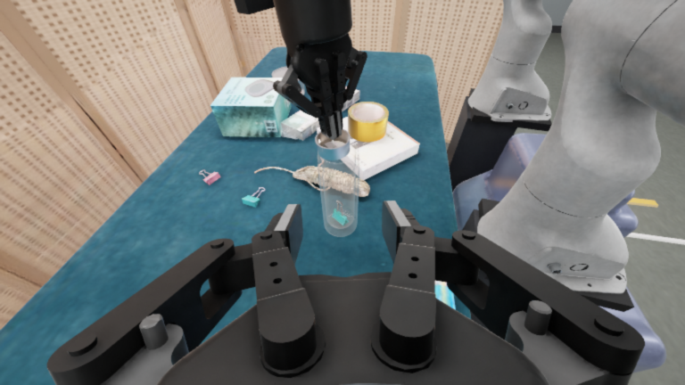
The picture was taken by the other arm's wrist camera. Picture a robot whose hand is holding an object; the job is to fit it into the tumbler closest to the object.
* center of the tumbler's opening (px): (338, 150)
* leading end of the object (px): (334, 149)
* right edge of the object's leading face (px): (350, 148)
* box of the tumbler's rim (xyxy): [319, 139, 356, 162]
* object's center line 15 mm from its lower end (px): (333, 141)
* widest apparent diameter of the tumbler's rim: 36 px
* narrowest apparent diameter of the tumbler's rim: 23 px
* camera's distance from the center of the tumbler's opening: 39.8 cm
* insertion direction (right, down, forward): [0.02, 0.68, 0.74]
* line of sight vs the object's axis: 52°
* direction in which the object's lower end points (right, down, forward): [0.07, 0.68, 0.73]
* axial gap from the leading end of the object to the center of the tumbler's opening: 2.8 mm
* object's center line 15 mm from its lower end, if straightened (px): (333, 141)
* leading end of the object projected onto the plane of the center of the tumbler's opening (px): (334, 151)

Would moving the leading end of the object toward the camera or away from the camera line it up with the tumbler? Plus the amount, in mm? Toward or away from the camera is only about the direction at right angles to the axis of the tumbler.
Unclear from this view: somewhere between 6.0 mm toward and 4.0 mm away. A closer look or another angle would help.
